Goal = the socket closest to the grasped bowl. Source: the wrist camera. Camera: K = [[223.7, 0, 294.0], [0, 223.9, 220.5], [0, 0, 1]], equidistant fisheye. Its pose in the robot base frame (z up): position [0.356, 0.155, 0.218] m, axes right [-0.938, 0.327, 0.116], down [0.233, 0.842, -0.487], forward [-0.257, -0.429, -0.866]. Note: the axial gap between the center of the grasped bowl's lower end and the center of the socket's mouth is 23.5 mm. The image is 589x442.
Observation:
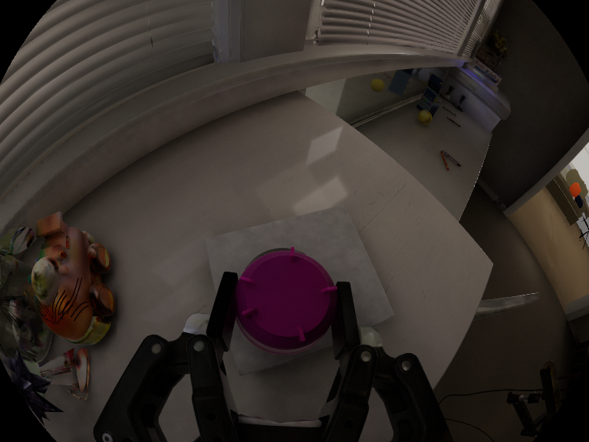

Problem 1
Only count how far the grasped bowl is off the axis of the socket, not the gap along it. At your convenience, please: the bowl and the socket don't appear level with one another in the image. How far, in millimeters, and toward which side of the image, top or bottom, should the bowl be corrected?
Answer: Toward the top, 14.9 mm
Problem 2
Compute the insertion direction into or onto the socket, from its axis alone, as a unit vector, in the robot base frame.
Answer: [0.00, 0.00, -1.00]
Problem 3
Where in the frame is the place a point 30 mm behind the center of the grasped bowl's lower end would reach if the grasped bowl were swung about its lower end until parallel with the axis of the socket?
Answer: (288,296)
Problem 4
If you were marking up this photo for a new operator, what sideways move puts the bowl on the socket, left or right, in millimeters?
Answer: Right, 1.6 mm
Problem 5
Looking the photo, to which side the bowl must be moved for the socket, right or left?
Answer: Right
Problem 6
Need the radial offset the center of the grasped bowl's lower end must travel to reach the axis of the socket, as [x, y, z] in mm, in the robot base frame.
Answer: [-6.4, -13.6, 0.0]
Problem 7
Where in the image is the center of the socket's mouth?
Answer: (284,289)
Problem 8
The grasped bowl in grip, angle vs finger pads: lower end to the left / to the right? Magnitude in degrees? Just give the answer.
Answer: Left, 1°
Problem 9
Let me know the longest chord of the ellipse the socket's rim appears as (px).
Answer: 88 px
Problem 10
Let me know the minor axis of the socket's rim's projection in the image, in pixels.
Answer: 85 px
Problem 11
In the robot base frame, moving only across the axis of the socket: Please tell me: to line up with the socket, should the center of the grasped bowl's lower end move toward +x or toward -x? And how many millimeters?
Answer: -x, 6.4 mm
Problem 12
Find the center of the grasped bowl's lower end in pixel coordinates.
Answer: (284,305)
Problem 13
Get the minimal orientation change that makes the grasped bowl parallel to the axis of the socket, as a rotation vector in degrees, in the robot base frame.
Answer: [-2, 0, 0]
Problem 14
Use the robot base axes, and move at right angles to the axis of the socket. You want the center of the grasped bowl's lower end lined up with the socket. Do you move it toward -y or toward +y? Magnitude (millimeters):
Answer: -y, 13.6 mm
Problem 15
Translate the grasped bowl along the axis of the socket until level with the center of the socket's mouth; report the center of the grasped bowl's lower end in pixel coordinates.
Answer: (281,309)
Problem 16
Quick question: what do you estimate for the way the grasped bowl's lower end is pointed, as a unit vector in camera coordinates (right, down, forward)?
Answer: [-0.10, 0.51, 0.86]
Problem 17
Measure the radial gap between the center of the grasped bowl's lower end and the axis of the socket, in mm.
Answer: 15.0 mm
